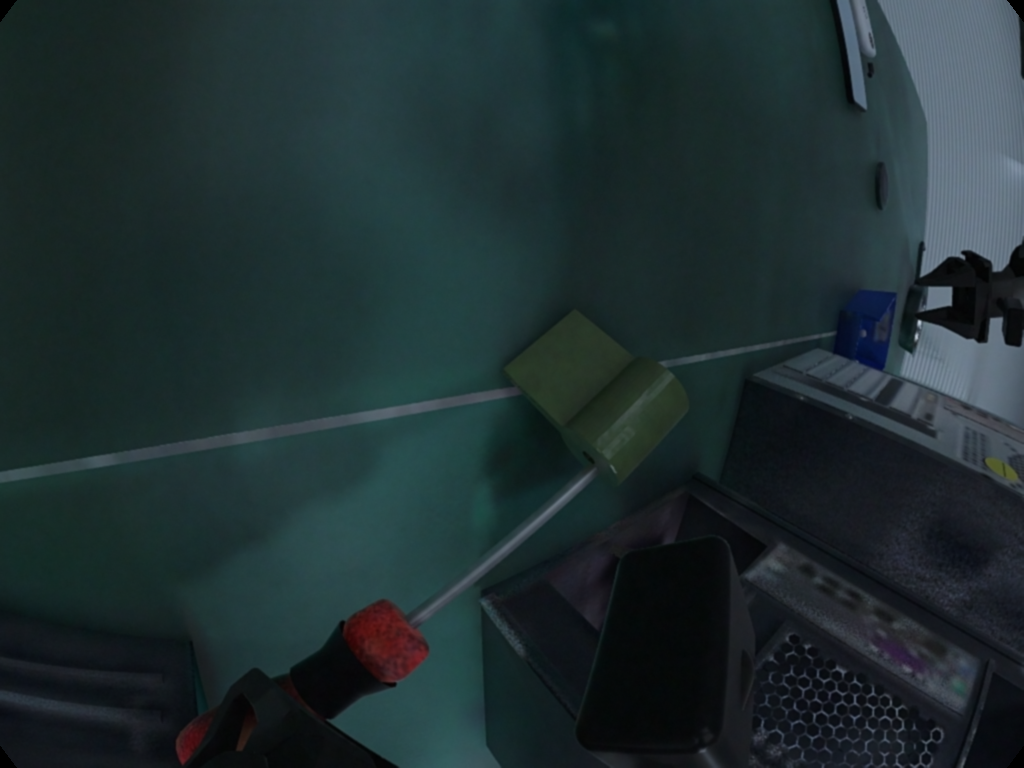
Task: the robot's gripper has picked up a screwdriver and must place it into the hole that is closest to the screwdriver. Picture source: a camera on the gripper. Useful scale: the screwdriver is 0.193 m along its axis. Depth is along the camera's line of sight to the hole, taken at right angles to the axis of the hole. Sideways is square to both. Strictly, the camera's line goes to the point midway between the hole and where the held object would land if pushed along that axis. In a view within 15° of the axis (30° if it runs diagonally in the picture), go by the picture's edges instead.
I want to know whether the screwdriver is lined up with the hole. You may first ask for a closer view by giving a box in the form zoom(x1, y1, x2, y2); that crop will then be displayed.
zoom(540, 440, 640, 540)
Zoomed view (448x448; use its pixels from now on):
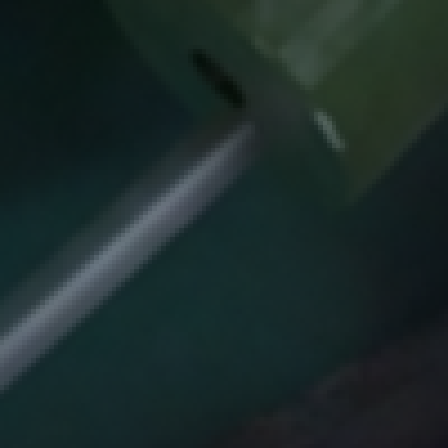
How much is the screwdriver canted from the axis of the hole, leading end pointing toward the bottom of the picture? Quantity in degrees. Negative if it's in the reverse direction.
1
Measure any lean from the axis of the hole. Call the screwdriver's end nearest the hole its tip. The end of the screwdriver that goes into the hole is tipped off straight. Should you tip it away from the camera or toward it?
toward
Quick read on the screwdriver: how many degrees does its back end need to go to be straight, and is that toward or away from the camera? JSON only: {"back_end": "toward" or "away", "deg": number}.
{"back_end": "away", "deg": 11}
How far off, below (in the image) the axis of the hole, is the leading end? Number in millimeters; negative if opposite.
4.5
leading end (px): (243, 127)
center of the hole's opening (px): (217, 78)
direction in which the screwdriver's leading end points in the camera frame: [0.74, -0.54, 0.40]
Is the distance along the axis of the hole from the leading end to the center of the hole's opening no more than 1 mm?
yes
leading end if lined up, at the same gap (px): (209, 86)
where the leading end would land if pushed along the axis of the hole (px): (251, 119)
